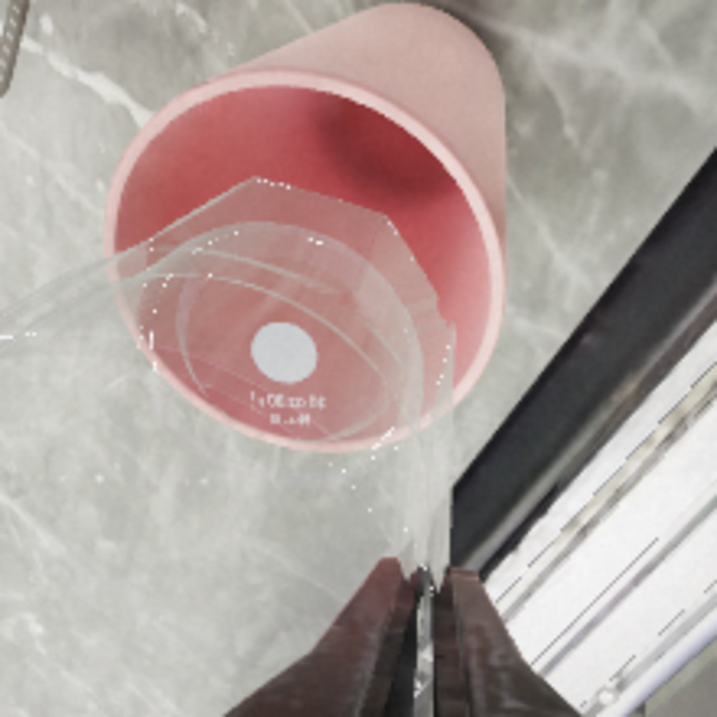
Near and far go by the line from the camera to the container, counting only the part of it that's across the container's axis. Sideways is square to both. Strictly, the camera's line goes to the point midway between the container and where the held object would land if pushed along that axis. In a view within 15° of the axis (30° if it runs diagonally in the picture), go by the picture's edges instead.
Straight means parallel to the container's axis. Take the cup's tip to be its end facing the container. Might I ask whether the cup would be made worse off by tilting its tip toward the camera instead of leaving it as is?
No

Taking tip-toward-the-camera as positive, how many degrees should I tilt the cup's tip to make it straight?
3.7 degrees

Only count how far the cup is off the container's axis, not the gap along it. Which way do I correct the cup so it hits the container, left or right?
left

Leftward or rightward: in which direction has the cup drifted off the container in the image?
Rightward
